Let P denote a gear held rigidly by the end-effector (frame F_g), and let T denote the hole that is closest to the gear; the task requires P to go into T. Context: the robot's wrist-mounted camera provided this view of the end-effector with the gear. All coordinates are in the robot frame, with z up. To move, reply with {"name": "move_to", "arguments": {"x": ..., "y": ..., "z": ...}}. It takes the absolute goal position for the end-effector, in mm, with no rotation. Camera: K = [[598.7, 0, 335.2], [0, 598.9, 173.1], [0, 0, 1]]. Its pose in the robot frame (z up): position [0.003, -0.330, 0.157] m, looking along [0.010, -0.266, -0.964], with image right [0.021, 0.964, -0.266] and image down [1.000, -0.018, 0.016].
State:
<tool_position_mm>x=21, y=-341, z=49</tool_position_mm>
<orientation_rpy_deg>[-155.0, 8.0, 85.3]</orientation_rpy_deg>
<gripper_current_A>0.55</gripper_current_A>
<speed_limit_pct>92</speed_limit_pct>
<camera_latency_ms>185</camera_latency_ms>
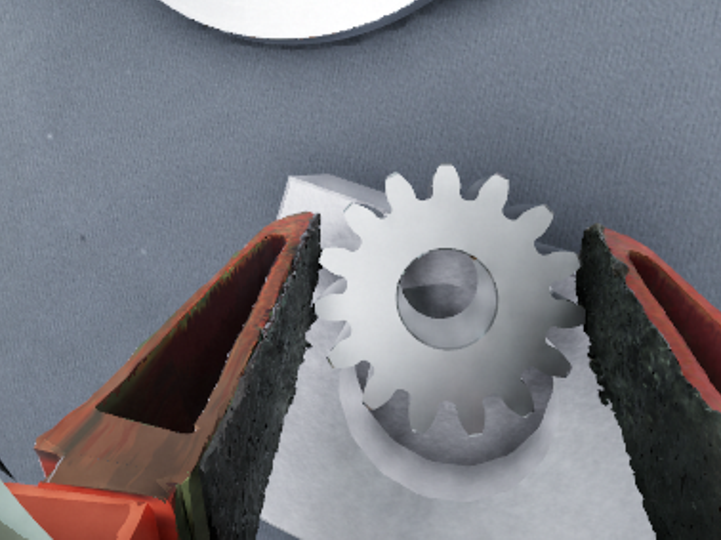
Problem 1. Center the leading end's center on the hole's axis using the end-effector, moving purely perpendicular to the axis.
{"name": "move_to", "arguments": {"x": 45, "y": -341, "z": 49}}
